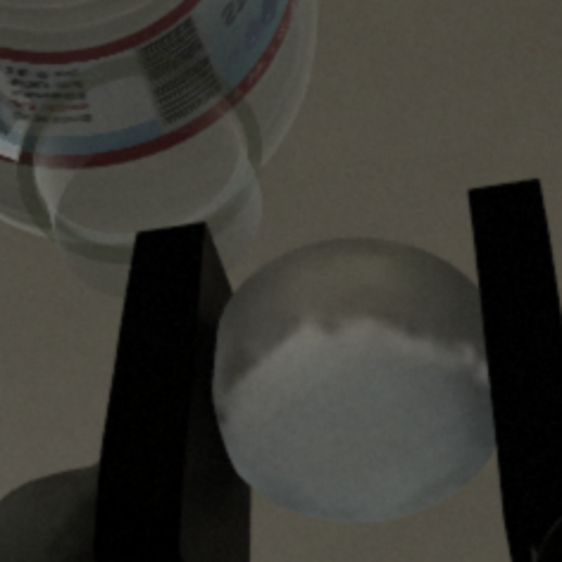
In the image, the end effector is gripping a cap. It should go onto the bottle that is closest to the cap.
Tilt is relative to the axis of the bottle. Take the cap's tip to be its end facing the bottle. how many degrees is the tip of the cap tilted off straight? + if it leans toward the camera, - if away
-9°
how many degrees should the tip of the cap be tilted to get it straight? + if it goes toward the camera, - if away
+9°
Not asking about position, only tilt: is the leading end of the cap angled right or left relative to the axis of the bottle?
right
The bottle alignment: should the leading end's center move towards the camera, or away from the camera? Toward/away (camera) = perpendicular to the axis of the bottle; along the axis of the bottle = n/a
towards
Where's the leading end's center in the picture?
(357, 350)
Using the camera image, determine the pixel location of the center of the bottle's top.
(161, 220)
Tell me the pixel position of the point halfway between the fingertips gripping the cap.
(350, 266)
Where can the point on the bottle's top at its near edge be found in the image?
(124, 139)
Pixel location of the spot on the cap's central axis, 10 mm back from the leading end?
(358, 418)
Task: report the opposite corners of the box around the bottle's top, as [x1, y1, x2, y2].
[53, 132, 262, 300]
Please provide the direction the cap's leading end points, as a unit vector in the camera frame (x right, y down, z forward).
[-0.02, -0.62, 0.78]
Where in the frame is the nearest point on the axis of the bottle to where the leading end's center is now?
(204, 352)
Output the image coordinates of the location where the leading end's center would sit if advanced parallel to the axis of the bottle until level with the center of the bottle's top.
(300, 225)
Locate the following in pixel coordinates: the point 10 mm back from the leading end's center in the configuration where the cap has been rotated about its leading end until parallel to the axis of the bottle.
(389, 420)
